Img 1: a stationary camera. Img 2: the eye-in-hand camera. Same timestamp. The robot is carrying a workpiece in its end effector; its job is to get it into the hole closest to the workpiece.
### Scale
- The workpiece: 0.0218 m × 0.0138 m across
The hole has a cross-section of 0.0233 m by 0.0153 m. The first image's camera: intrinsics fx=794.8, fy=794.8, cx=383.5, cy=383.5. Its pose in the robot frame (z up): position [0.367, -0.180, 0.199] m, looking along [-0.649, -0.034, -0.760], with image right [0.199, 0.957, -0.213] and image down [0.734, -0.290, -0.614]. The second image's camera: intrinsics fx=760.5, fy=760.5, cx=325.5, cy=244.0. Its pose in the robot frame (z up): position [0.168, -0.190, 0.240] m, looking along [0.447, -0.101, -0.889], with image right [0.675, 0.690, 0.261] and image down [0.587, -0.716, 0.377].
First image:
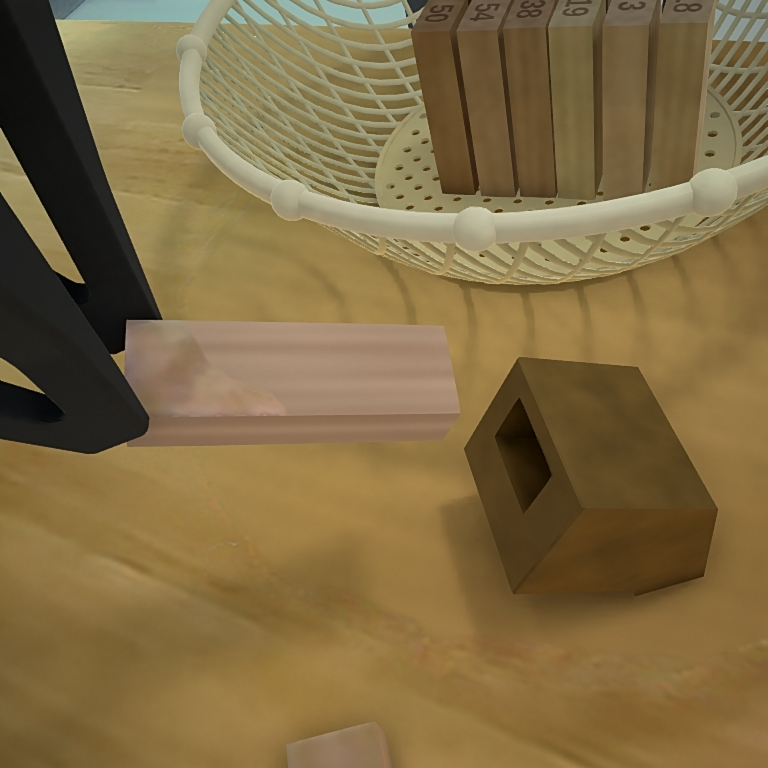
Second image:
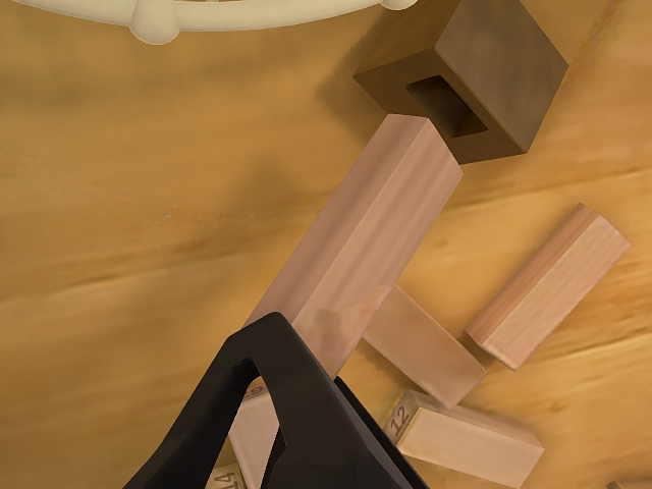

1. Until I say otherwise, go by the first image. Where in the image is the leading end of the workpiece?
[443, 383]
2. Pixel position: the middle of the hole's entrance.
[521, 454]
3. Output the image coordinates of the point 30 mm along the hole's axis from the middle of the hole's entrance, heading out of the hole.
[402, 450]
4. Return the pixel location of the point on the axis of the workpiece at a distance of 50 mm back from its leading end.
[209, 383]
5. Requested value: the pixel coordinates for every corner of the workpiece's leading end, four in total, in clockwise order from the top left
[445, 325], [462, 413], [442, 440], [427, 356]
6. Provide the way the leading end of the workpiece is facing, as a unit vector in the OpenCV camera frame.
[0.96, 0.00, 0.27]
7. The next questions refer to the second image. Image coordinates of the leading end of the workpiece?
[427, 143]
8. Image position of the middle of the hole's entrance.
[446, 108]
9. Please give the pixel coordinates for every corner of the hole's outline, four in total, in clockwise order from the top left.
[402, 85], [439, 73], [489, 130], [451, 138]
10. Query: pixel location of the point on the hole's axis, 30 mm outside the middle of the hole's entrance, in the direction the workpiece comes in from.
[401, 190]
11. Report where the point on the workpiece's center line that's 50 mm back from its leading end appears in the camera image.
[321, 304]
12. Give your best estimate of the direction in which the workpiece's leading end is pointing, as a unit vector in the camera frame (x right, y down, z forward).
[0.54, -0.80, 0.28]
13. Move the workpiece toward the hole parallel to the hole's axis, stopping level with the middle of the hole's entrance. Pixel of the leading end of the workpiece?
[462, 77]
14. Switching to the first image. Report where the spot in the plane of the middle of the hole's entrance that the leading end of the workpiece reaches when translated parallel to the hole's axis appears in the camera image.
[534, 389]
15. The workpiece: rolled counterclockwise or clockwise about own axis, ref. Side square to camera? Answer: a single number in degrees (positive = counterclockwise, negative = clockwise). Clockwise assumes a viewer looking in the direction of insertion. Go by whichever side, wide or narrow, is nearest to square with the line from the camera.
+28
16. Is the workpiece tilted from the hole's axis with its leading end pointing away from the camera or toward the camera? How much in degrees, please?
toward, 6°
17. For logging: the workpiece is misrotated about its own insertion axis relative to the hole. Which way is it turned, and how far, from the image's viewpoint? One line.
clockwise 14 degrees
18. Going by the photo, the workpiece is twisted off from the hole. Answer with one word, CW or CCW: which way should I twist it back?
CCW
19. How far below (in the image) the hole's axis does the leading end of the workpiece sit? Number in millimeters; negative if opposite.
-15
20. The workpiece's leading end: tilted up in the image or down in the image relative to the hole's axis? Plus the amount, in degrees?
up, 4°
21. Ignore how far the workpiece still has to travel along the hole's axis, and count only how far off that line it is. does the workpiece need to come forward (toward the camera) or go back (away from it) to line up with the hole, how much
back, 5 mm
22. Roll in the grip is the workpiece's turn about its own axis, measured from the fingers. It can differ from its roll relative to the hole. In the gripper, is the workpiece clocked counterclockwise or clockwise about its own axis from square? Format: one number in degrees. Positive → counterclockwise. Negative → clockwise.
-8
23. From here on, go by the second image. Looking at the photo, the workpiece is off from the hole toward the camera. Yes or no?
Yes
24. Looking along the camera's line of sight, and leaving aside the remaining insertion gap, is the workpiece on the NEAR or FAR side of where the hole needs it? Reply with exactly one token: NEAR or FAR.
NEAR
